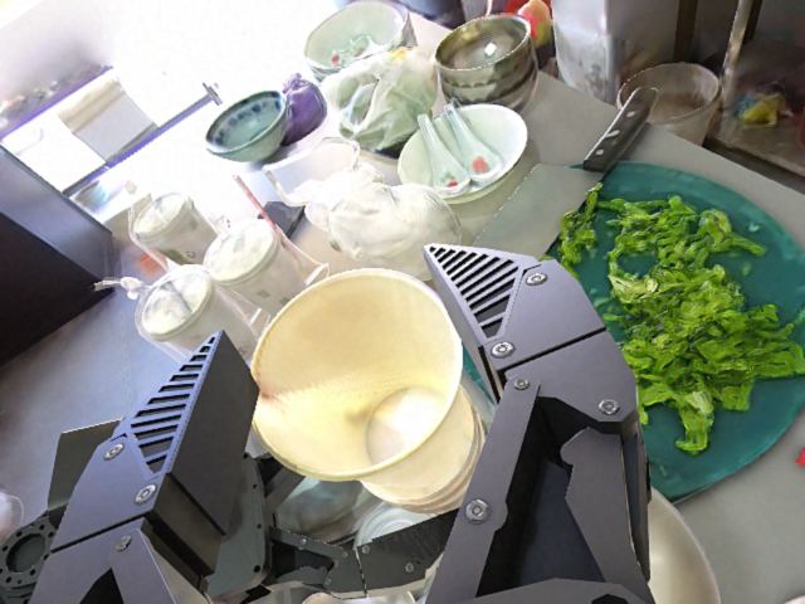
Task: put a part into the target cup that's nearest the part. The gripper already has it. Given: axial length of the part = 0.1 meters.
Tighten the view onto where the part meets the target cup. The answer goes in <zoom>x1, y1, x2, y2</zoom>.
<zoom>190, 224, 570, 604</zoom>
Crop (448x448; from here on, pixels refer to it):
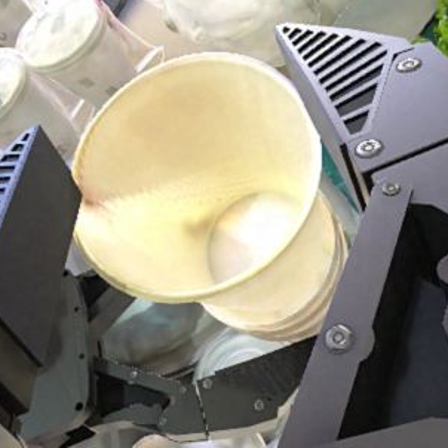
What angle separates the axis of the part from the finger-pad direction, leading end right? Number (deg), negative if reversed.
1
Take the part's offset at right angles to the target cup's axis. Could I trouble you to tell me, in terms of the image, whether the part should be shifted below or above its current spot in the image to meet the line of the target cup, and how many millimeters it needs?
Above, 10.7 mm
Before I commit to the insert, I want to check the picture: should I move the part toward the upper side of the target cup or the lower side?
Move it toward the upper side in the picture.
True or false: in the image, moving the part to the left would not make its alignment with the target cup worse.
True
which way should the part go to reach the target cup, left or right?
left
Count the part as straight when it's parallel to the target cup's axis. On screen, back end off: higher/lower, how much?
Lower, 3°
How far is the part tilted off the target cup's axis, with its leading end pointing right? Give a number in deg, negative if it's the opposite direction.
-6
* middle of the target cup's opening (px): [258, 242]
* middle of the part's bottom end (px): [264, 250]
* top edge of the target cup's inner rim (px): [258, 173]
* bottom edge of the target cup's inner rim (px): [259, 325]
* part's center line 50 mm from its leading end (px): [233, 214]
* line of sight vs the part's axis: 20 degrees
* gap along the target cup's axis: 18.8 mm
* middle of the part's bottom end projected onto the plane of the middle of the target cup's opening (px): [277, 262]
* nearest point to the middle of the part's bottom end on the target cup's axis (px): [245, 230]
